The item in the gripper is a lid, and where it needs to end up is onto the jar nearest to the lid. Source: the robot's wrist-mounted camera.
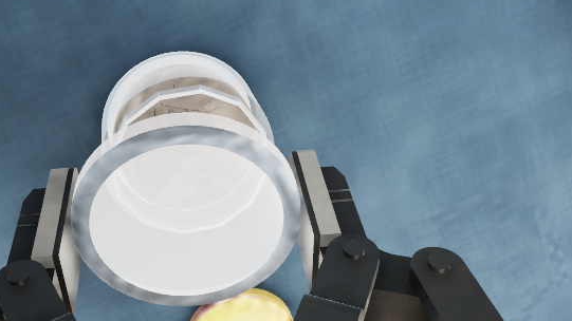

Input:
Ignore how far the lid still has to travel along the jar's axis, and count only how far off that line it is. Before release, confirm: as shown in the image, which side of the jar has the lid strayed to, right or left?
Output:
Left
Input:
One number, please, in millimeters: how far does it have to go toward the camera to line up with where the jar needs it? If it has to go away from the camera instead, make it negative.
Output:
-11.1 mm
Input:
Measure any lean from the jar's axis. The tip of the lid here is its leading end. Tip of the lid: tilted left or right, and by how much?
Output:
Right by 6.1°
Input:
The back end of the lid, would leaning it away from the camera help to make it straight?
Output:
No
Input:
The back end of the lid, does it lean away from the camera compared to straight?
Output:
Yes
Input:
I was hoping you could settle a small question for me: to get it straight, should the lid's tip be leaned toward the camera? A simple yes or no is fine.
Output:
No
